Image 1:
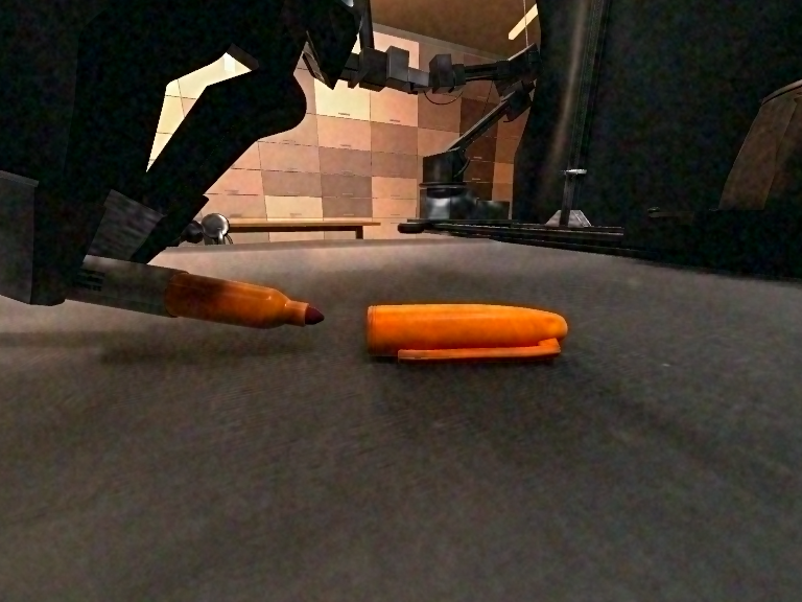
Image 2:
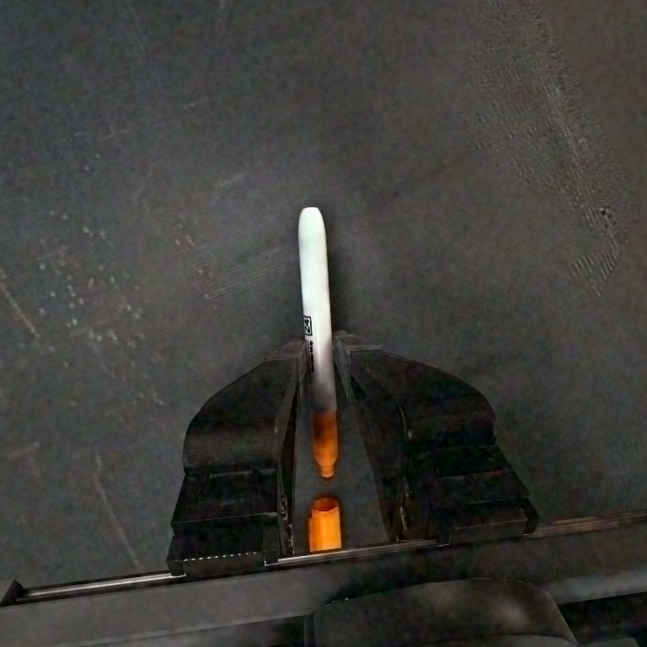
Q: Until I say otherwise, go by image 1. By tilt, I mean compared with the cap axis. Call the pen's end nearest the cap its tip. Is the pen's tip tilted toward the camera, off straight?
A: No.

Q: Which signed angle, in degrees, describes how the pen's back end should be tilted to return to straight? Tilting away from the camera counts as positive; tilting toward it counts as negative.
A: +4°

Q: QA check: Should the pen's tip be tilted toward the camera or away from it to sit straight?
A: The tip should be tilted 4° toward the camera.

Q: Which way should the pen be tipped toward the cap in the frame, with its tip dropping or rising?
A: rising

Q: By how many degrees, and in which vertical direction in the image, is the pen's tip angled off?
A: 10° down

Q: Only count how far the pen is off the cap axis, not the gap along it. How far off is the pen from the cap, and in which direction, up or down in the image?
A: 3 mm up

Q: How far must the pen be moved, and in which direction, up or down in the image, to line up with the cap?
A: 3 mm down
